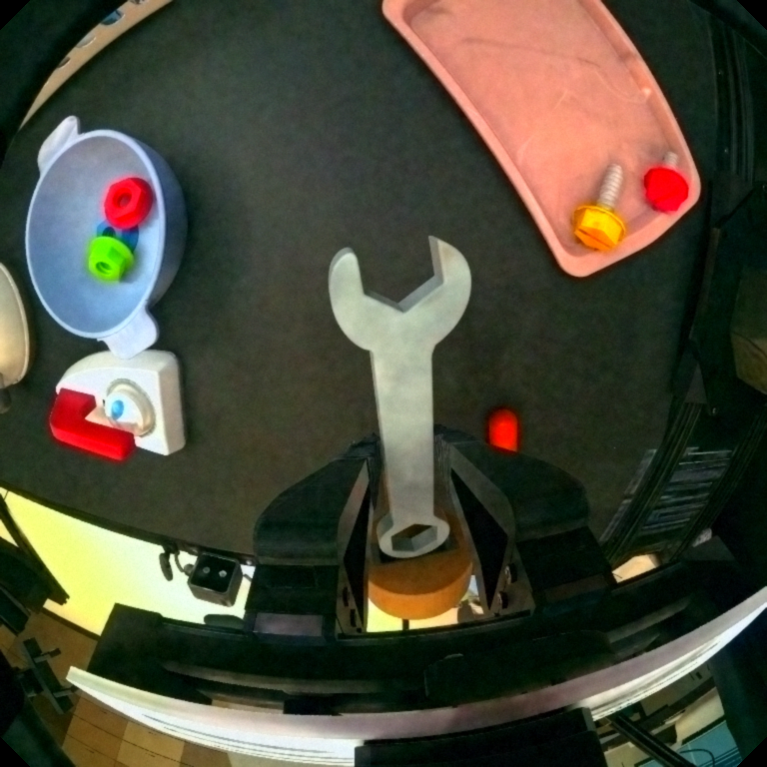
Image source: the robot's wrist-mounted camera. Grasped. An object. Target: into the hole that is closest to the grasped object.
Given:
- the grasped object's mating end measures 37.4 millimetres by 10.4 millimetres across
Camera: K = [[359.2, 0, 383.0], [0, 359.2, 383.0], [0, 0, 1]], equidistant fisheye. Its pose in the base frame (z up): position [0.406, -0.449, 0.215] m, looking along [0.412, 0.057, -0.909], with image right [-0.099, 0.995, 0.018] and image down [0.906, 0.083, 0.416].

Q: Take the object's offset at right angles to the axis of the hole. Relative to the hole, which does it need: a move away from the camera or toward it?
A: away
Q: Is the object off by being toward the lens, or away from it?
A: Toward the lens, 4.4 mm.
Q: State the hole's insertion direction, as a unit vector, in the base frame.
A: [0.98, 0.21, 0.00]
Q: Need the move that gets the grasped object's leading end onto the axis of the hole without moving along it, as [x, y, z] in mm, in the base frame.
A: [0.0, 0.1, -4.4]
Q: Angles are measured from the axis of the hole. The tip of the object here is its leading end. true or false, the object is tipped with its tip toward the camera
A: false
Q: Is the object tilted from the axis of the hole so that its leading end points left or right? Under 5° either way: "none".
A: none
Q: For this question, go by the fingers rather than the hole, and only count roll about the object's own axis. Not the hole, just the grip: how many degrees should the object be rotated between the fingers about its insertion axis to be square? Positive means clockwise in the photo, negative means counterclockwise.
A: 8°
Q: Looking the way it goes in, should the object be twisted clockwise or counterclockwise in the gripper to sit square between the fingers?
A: It should be twisted clockwise in the gripper.
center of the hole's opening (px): (414, 546)
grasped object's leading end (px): (414, 549)
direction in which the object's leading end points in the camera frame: [0.10, 0.84, 0.54]
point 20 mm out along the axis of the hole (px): (412, 524)
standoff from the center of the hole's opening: 3.2 mm
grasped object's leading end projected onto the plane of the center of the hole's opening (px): (414, 552)
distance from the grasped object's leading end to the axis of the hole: 4.4 mm
